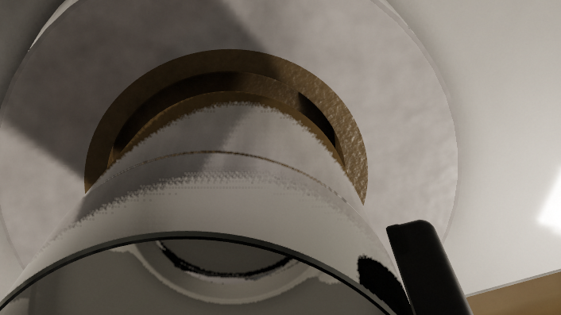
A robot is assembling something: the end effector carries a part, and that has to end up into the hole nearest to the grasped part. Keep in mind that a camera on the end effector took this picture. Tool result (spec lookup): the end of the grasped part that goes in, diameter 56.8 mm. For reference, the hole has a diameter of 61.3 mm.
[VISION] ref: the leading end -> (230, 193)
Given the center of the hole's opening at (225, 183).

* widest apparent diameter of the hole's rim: 239 px
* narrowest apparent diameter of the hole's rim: 214 px
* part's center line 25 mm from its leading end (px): (225, 239)
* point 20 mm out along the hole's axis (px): (227, 222)
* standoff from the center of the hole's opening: 14.6 mm
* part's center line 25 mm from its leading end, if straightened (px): (234, 248)
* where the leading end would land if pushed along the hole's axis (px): (228, 167)

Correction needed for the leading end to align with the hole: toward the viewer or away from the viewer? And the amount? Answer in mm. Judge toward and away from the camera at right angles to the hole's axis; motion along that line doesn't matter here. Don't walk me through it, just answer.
4.6 mm away

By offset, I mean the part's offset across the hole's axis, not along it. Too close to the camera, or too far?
Too close.

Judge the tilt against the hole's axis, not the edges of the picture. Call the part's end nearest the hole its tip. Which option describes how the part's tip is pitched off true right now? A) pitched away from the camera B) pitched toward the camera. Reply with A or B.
A

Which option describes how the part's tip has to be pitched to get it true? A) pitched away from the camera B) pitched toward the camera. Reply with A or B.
B

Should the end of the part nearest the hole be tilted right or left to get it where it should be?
left

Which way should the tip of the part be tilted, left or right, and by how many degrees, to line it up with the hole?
Left, 4 degrees
